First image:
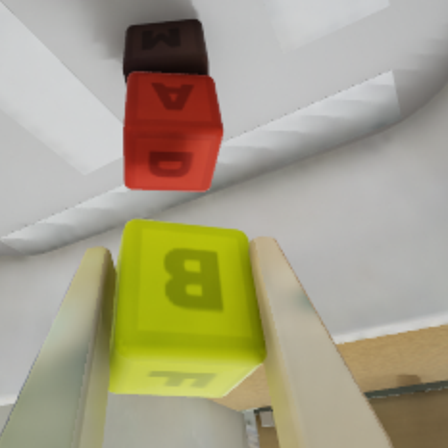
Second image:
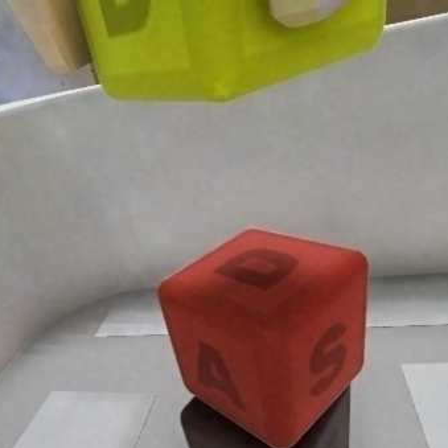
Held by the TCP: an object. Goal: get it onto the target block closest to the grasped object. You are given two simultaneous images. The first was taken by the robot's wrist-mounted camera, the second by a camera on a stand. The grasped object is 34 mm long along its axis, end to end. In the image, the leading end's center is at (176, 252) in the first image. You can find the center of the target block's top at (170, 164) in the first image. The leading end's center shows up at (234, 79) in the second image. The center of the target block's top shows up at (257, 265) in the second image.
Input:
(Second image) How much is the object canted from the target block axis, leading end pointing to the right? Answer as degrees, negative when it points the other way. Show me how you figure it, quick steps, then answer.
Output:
Leading end at (234, 79)
10 mm back along its center line: (225, 4)
If it were straight, that would be at (225, 4)
The difference has a component of 0.3 px to the right
At about 6.74 px/mm, that's 0.3 / 6.74 = 0.0 mm
Its rear end leans asin(0.0 / 10) = 0° that way
Answer: 0
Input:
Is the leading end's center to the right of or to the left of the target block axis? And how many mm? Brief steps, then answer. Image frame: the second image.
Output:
Leading end at (234, 79), target block at (257, 265)
Gap along the axis ≈ 34.5 mm
Pushed straight on, it lands at (258, 263)
Its miss has a component of 0.9 px to the right
Scale that way ≈ 4.75 px/mm
Offset = 0.9 / 4.75 = 0.2 mm
Answer: 0.2 mm right
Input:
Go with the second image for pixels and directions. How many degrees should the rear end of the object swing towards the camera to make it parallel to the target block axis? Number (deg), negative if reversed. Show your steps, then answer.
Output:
If it were straight, the object would be seen about 85° from end-on
It's seen about 83° from end-on
Its rear end leans 85 - 83 = 2° nearer to the camera, so its leading end points further from the camera
Answer: -2
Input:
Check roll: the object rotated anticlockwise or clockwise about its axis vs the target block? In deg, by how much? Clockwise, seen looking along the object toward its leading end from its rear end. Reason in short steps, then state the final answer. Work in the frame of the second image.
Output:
Across its leading end, its midline runs from (152, 106) to (302, 57)
Matched to the target block, that would run from (159, 106) to (294, 58)
So it's rolled about 6° clockwise
Answer: 6° clockwise
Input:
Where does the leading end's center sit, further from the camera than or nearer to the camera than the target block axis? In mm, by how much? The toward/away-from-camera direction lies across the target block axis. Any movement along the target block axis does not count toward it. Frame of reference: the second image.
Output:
1.0 mm further
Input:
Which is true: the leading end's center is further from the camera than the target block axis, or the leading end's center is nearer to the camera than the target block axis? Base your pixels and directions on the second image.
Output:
Further
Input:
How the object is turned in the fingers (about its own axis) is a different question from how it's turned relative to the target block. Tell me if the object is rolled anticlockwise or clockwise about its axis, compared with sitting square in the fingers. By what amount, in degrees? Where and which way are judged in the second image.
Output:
16° clockwise
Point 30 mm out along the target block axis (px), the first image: (174, 237)
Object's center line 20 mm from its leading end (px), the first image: (178, 319)
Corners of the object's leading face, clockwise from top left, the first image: (127, 213), (247, 226), (214, 282), (115, 273)
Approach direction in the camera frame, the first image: [-0.03, -0.73, 0.69]
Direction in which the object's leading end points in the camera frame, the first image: [-0.01, -0.72, 0.70]
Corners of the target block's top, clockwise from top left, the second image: (153, 281), (250, 223), (368, 248), (269, 330)
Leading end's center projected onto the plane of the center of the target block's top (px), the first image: (172, 166)
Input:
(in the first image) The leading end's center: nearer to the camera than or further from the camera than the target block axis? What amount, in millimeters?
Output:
0.9 mm further
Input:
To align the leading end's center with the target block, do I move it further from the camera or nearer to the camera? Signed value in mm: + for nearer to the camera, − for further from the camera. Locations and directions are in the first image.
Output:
0.9
